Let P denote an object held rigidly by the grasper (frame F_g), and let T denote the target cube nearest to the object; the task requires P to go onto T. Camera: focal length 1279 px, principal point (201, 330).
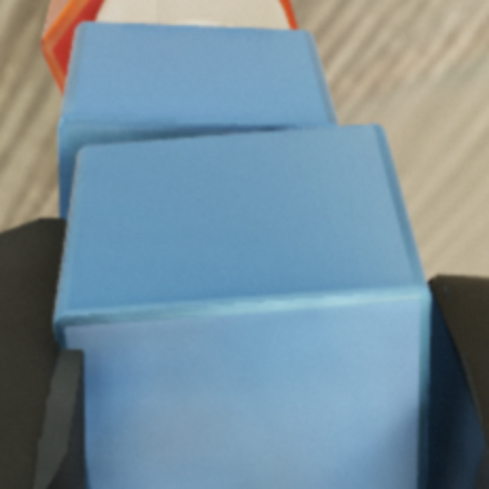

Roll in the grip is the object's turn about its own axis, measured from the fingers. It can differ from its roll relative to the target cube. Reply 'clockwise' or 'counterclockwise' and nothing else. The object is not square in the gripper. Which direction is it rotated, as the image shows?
counterclockwise

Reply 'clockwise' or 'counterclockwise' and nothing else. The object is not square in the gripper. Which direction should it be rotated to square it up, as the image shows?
clockwise

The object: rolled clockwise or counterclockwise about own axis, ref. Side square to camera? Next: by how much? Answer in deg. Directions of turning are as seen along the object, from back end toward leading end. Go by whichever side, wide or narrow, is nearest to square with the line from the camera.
0°

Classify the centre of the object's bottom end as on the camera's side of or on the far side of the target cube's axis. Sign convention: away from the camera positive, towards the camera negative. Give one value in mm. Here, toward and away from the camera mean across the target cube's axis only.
-0.4

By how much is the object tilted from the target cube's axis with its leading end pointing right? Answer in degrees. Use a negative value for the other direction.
1

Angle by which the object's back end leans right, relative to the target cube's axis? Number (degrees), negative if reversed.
-1

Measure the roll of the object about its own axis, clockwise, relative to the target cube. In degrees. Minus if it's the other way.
-7

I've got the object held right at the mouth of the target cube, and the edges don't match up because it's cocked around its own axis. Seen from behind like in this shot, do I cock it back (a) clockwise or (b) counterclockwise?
a

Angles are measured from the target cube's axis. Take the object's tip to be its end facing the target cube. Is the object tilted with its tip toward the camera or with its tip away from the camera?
It's tilted 4° with its tip toward the camera.

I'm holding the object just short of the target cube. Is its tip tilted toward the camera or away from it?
Toward the camera.

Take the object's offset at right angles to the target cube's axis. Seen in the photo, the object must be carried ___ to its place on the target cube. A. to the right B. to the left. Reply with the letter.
B
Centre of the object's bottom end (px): (240, 263)
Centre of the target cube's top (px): (194, 252)
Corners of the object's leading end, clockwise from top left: (75, 141), (388, 119), (385, 370), (112, 388)
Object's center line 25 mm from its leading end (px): (250, 420)
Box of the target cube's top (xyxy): [55, 115, 345, 372]
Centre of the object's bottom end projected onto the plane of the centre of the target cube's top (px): (238, 245)
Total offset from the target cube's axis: 4.7 mm
